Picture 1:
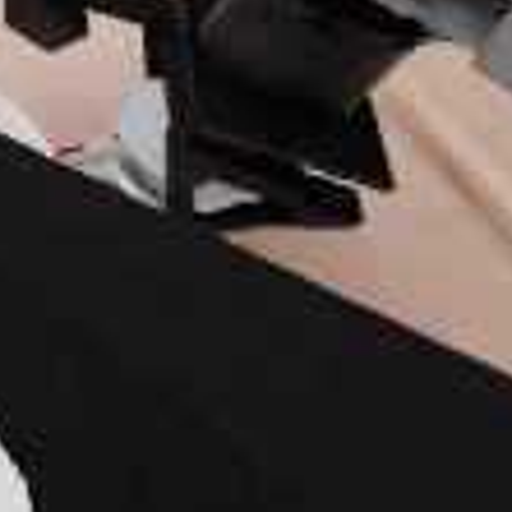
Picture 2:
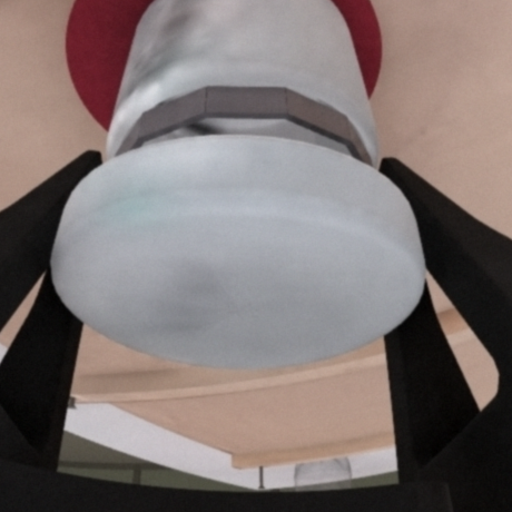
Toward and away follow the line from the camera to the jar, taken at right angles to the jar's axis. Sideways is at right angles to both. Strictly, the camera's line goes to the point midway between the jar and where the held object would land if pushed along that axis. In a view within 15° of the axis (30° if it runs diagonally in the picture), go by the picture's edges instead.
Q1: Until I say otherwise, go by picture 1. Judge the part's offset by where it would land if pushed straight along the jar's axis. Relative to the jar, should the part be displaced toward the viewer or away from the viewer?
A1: Away from the viewer
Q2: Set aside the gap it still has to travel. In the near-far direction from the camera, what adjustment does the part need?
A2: Move it farther from the camera.
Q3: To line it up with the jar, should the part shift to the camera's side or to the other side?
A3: the other side
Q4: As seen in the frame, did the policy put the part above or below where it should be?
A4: Above
